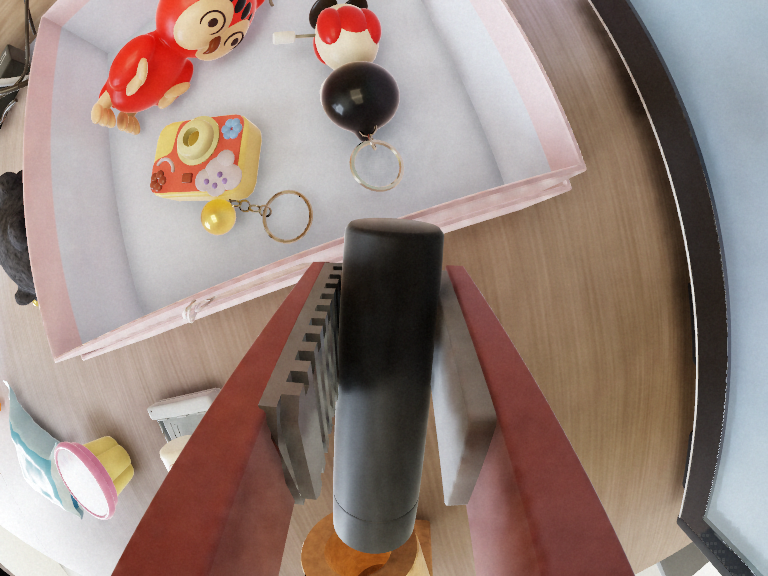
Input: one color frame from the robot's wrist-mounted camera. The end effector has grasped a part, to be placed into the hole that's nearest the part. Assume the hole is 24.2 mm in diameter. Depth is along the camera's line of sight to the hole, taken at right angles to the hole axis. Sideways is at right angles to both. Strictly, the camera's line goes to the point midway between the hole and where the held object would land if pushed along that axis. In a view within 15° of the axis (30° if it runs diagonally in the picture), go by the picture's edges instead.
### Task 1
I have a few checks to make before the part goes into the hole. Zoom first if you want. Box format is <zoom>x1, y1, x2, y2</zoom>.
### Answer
<zoom>90, 126, 540, 576</zoom>
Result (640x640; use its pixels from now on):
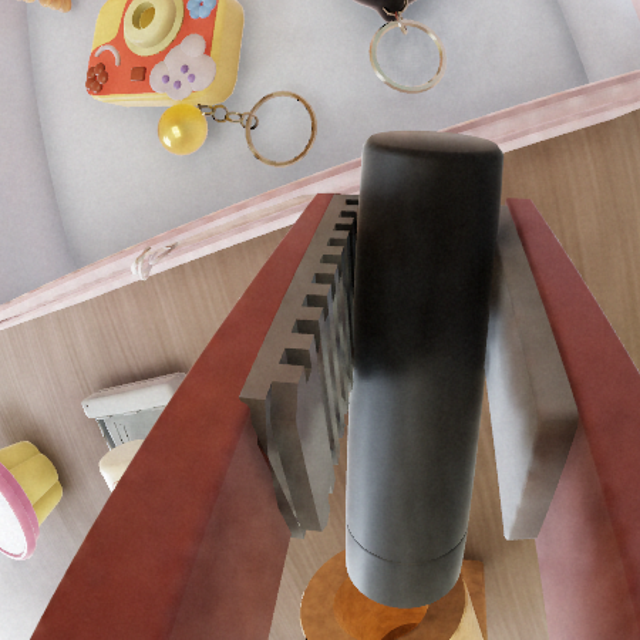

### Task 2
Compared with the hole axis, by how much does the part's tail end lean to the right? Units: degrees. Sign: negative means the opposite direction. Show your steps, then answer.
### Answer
Leading end at (403,562)
50 mm back along its center line: (417,378)
If it were straight, that would be at (329,378)
The difference has a component of 78.1 px to the right
At about 6.75 px/mm, that's 78.1 / 6.75 = 11.6 mm
Its tail end leans asin(11.6 / 50) = 13° that way, so its leading end points to the left
=> 13

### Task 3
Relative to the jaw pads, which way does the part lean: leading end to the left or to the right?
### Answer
Left

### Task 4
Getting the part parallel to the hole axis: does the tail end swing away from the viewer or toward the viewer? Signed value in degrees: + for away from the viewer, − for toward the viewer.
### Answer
7

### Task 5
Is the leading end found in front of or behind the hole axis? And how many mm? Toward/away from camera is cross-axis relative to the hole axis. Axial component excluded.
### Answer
In front, 7.5 mm

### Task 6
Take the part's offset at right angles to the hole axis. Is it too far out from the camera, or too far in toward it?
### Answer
Too far in toward the camera, 7.5 mm.

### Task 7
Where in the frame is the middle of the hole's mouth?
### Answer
(380,601)

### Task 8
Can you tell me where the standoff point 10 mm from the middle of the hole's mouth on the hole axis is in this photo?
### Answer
(369,582)

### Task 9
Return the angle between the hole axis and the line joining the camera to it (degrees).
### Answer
32°

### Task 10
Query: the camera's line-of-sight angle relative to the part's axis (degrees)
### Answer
32°

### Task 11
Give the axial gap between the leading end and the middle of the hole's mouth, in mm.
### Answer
22.5 mm

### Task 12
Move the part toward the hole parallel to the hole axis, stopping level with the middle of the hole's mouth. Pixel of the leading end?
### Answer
(424,608)
